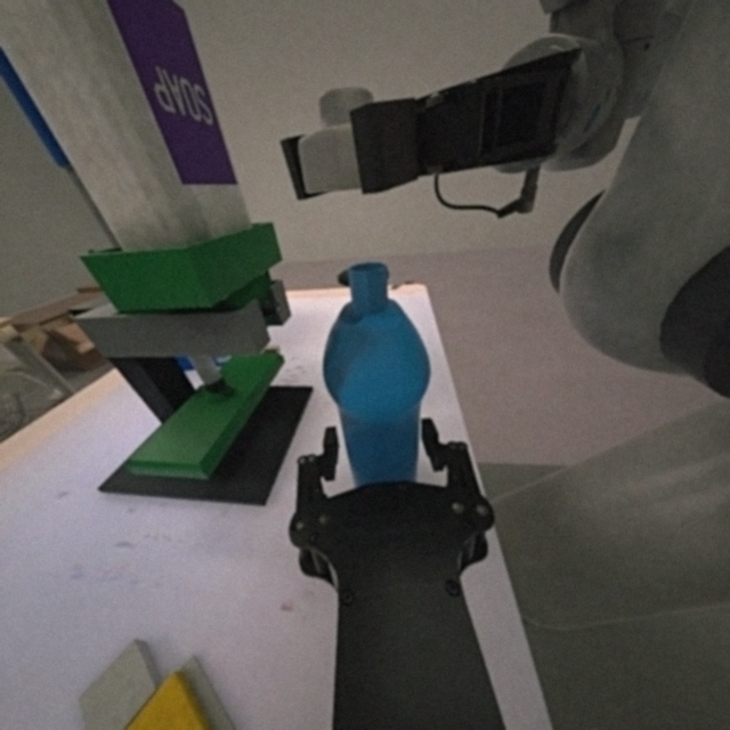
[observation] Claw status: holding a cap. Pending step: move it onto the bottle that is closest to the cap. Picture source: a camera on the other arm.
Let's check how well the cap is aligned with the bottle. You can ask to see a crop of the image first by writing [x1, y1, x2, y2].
[170, 40, 490, 360]
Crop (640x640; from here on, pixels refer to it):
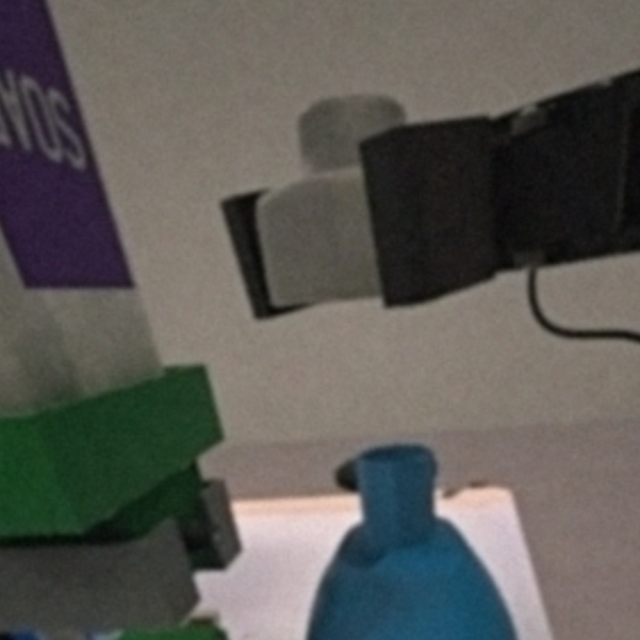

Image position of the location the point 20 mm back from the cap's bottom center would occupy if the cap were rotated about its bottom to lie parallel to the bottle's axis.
[351, 144]

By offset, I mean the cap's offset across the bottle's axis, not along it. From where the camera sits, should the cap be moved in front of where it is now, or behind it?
behind

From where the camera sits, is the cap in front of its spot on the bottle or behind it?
in front

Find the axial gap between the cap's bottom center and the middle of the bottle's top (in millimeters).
29.6 mm

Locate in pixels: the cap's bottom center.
[365, 298]

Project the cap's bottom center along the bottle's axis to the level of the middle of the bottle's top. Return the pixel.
[380, 465]

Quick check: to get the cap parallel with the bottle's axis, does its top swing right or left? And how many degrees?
0 deg

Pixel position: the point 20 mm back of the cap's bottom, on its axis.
[352, 144]

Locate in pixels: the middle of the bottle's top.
[394, 453]
